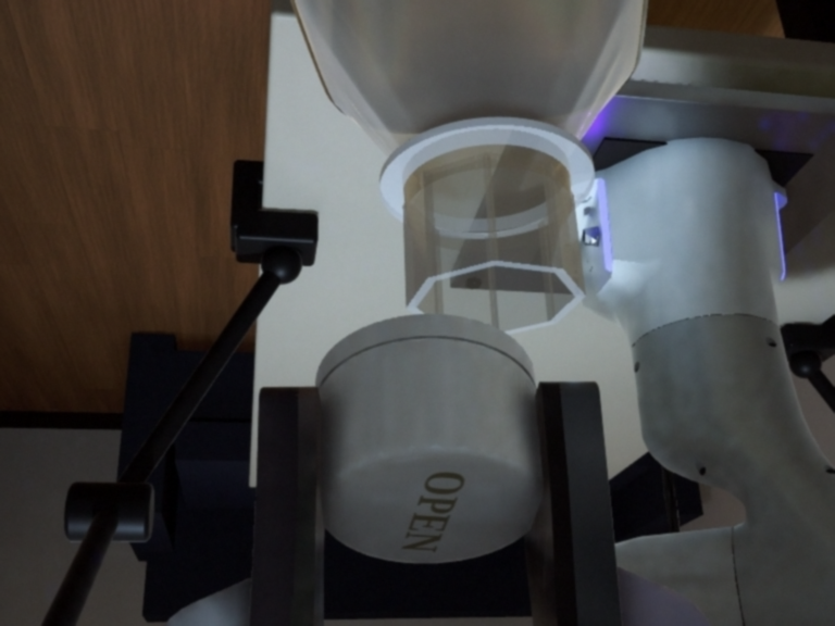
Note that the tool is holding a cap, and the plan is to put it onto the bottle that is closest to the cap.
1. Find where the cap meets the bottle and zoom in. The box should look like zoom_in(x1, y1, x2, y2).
zoom_in(110, 150, 580, 620)
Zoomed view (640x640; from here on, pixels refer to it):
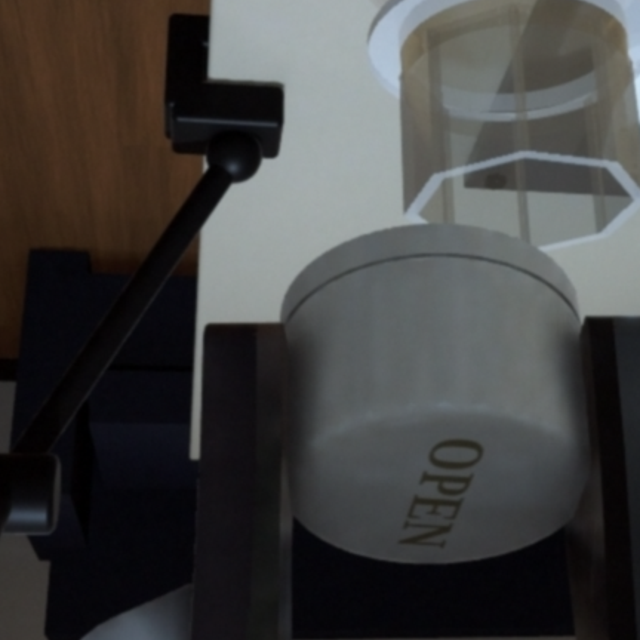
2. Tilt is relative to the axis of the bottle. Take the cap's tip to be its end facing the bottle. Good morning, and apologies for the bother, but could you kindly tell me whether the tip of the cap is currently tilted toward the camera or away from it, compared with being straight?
Away
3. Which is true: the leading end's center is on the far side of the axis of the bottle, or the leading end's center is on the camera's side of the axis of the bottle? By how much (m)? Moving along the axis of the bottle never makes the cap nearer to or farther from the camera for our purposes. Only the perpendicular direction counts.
far side, 0.0026 m
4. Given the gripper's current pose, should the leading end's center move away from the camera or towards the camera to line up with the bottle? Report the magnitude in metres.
towards, 0.0026 m
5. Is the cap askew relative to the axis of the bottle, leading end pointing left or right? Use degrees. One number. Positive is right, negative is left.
-1.2
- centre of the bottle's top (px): (524,207)
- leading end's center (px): (429,319)
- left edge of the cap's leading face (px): (281,329)
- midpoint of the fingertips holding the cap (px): (433,346)
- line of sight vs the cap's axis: 52.3°
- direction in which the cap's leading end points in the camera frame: [-0.04, -0.74, 0.67]
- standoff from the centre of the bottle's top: 0.0111 m
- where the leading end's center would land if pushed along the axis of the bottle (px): (425,223)
